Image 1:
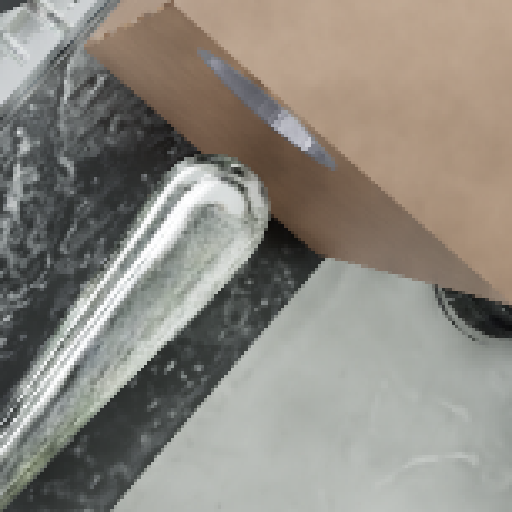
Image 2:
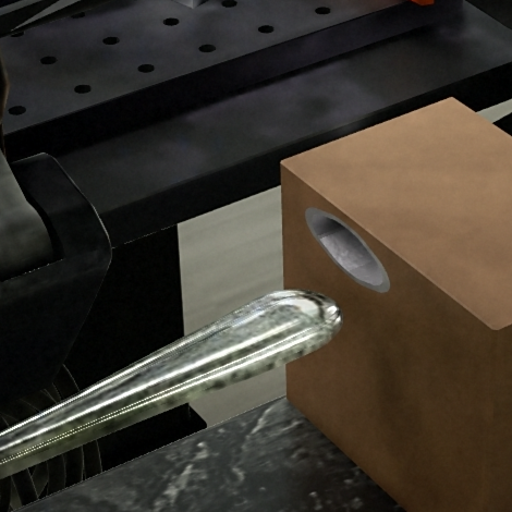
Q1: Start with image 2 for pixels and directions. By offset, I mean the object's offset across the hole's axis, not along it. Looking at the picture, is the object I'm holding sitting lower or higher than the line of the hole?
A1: lower
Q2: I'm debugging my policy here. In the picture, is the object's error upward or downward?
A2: Downward
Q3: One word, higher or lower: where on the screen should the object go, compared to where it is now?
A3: higher
